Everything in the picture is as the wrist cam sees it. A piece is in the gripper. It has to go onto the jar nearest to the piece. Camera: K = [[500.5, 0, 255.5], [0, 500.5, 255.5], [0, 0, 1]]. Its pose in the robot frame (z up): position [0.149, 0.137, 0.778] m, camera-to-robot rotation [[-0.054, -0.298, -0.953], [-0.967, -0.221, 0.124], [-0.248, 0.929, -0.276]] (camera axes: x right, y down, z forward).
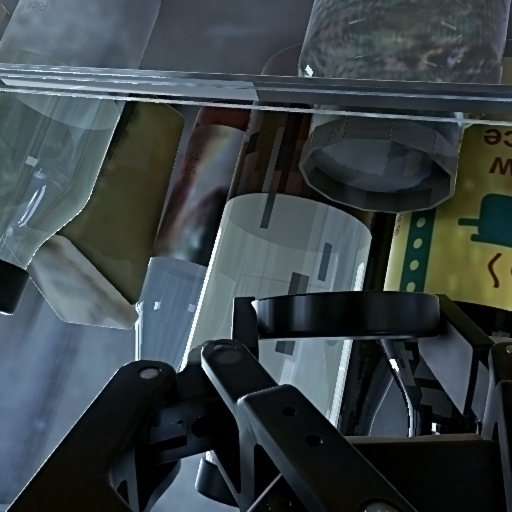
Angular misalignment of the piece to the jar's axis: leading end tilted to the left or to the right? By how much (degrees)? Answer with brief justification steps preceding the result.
Leading end at (341,300)
10 mm back along its center line: (343,332)
If it were straight, that would be at (335,331)
The difference has a component of 7.9 px to the right
At about 3.21 px/mm, that's 7.9 / 3.21 = 2.5 mm
Its back end leans asin(2.5 / 10) = 14° that way, so its leading end points to the left
Answer: 14 degrees left
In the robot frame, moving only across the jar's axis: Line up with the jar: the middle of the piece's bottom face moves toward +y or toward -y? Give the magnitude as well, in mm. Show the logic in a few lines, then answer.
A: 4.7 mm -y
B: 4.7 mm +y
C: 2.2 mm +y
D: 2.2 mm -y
Move to the right ≈ 2.4 mm, along [0.07, -1.00, 0.00]
Move further from the camera ≈ -2.8 mm, along [-1.00, -0.07, 0.00]
y: 2.4 × -1.0 + -2.8 × -0.07 = -2.2 mm
Answer: D
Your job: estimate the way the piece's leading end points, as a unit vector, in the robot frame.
[0.12, 0.26, -0.96]
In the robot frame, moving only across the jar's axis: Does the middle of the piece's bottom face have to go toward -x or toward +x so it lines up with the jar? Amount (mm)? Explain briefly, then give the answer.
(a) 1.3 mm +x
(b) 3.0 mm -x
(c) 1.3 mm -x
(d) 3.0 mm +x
Move to the right ≈ 2.4 mm, along [0.07, -1.00, 0.00]
Move further from the camera ≈ -2.8 mm, along [-1.00, -0.07, 0.00]
x: 2.4 × 0.07 + -2.8 × -1.0 = 3.0 mm
Answer: d
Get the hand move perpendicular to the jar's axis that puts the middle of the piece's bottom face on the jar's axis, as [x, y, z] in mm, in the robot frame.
[3.0, -2.2, 0.0]
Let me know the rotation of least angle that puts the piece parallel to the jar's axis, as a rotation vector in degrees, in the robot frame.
[-15, 7, 0]
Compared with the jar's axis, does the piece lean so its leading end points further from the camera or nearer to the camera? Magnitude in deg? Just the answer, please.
8 degrees nearer
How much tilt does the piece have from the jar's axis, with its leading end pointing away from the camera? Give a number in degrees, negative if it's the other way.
-8
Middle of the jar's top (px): (374,181)
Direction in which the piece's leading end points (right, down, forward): [-0.02, -0.98, 0.18]
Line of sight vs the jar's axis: 63 degrees
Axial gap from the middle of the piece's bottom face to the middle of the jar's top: 42.5 mm
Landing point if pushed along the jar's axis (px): (366,183)
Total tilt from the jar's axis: 16 degrees
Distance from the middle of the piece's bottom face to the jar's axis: 3.7 mm
